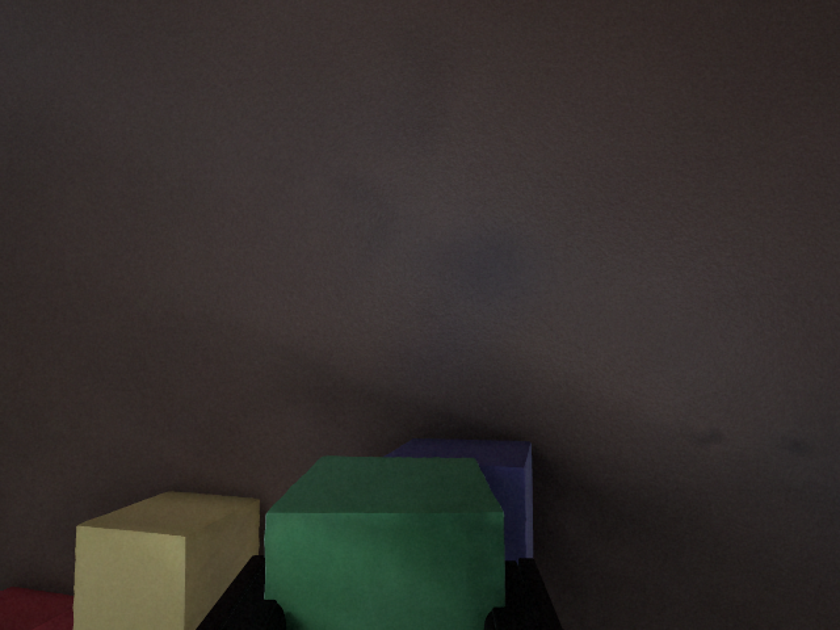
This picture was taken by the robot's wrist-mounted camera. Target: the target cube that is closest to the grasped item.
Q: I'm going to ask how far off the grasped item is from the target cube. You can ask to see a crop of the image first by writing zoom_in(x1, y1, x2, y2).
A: zoom_in(280, 290, 620, 630)
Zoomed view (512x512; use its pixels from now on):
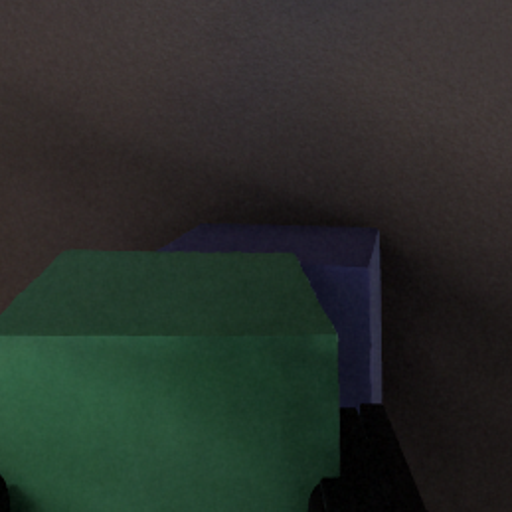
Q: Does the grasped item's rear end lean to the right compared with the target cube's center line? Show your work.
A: Leading end at (178, 371)
50 mm back along its center line: (163, 482)
If it were straight, that would be at (100, 468)
The difference has a component of 61.3 px to the right
At about 5.33 px/mm, that's 61.3 / 5.33 = 11.5 mm
Its rear end leans asin(11.5 / 50) = 13° that way, so its leading end points to the left
Final answer: Yes
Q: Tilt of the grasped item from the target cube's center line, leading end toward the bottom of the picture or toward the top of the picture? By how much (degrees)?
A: 2 deg up
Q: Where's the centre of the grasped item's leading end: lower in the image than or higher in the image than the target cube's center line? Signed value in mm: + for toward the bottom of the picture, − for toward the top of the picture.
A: -5.5
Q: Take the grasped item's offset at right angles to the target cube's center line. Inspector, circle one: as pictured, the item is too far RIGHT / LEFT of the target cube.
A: Left
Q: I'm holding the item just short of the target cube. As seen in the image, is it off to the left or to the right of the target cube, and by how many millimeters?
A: To the left, 15.7 mm
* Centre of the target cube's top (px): (253, 381)
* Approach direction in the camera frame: [0.24, 0.07, 0.97]
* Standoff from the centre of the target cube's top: 13.5 mm
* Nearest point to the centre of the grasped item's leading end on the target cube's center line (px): (242, 401)
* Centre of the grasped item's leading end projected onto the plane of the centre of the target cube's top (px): (193, 353)
